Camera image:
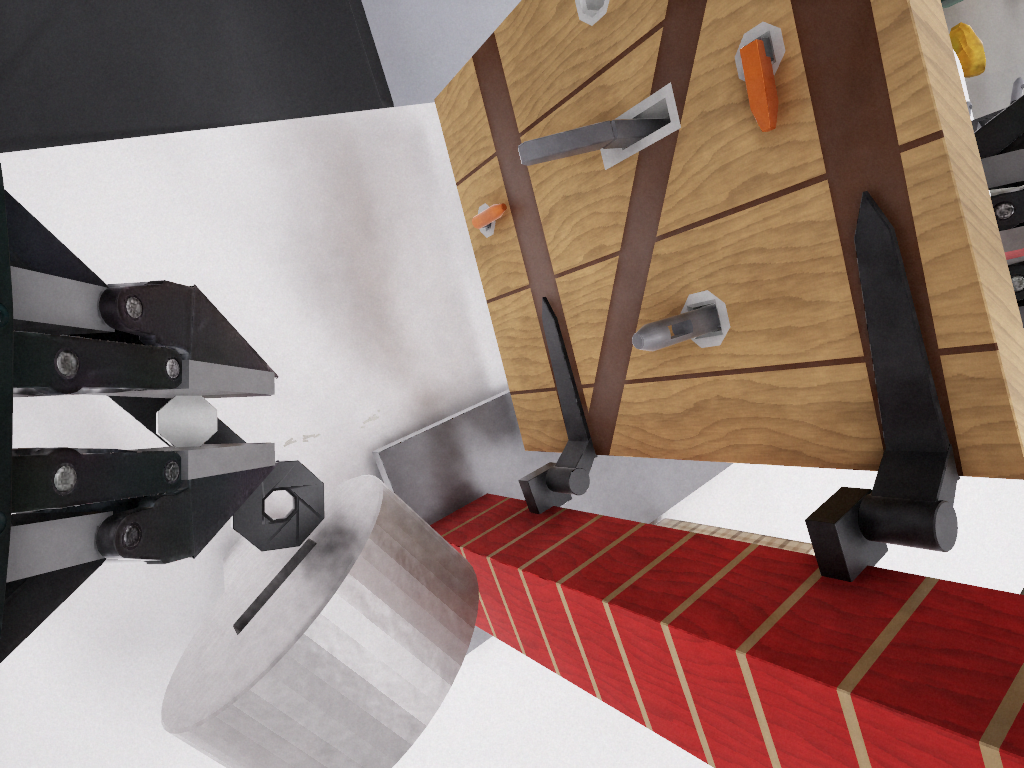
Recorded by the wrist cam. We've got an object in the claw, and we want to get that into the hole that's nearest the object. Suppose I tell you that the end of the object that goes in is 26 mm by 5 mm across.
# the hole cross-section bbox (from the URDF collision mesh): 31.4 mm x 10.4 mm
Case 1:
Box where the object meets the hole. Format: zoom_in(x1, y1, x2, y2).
zoom_in(90, 438, 420, 768)
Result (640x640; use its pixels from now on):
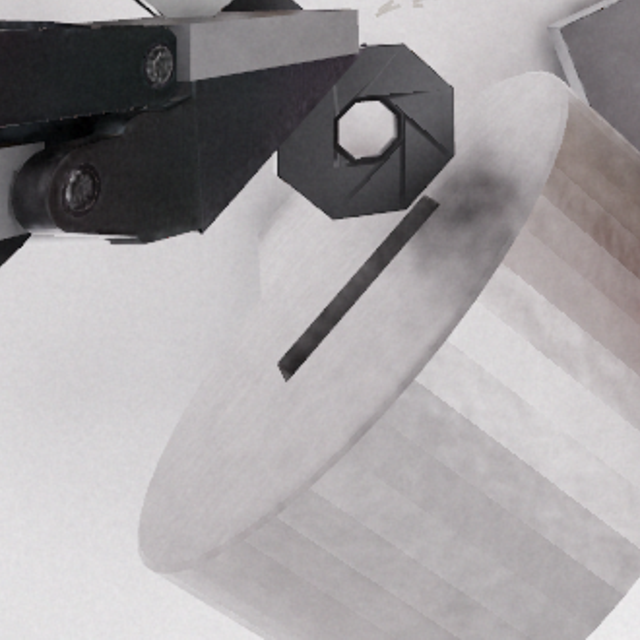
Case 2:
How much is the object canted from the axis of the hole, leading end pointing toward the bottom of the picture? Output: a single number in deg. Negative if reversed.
0
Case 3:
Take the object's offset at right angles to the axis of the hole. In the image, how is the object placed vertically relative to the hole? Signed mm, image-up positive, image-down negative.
+17.4 mm
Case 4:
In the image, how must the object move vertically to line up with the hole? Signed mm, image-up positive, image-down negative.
-17.4 mm
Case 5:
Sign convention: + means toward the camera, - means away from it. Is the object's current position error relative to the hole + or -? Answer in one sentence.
The error is -.
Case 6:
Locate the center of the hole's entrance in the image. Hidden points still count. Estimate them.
(359, 282)
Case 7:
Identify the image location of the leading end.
(427, 180)
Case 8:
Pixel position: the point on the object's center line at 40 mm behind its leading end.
(228, 12)
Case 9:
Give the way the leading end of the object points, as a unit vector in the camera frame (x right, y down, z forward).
[0.62, 0.71, 0.33]
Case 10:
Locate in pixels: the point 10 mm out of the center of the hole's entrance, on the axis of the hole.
(308, 243)
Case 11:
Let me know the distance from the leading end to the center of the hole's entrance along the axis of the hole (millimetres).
2.1 mm
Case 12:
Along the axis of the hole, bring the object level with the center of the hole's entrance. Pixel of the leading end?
(437, 188)
